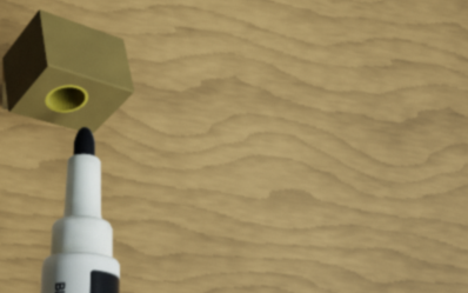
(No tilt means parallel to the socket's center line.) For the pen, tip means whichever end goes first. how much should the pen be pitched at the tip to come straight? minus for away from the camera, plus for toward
-10°
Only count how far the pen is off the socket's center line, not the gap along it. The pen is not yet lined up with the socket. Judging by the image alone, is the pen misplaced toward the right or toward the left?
Toward the right
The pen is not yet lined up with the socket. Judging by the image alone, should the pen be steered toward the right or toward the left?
Toward the left
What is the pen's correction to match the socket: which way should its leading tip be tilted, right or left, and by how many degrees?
Left, 10 degrees
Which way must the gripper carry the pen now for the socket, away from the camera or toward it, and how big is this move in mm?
Toward the camera, 0.7 mm.
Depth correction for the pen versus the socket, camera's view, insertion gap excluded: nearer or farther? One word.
nearer
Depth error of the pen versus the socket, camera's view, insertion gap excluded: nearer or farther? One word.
farther
